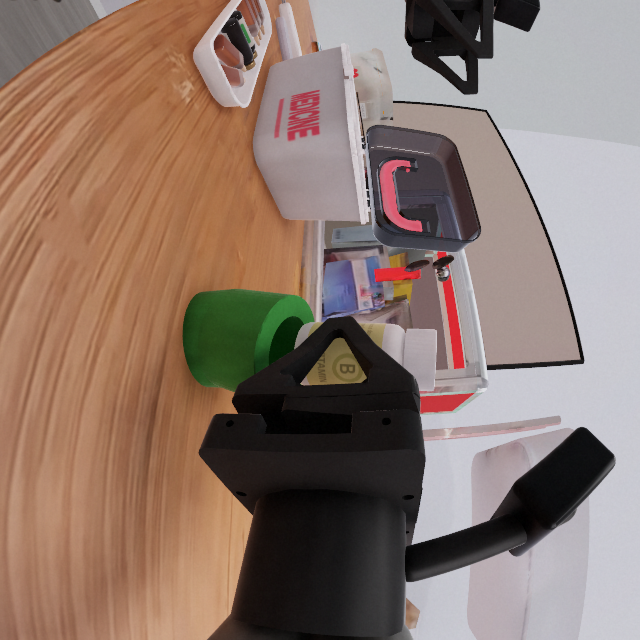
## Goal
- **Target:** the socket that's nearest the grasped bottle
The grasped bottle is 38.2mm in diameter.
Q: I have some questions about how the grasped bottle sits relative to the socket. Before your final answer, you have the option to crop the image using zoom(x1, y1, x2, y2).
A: zoom(200, 180, 490, 470)
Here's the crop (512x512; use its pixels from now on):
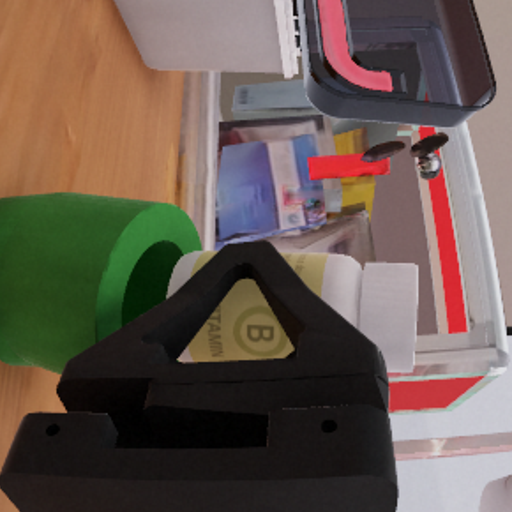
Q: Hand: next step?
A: Tilt the grasped bottle's rear end 8.0 degrees down in the image and 5.8 degrees closer to the camera, pivoting on its leading end. Shift the grasped bottle 10.4 mm closer to the camera. Then slide it straight in.
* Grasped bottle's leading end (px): (184,307)
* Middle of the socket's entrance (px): (158,302)
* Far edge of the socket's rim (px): (186,308)
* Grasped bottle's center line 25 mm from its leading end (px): (257,311)
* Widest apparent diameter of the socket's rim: 125 px
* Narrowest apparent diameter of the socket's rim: 64 px
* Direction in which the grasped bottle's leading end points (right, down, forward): [-0.94, -0.02, 0.33]
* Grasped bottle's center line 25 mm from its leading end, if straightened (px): (253,322)
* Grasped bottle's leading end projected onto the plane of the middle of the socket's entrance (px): (173,305)
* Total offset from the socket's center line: 10.4 mm
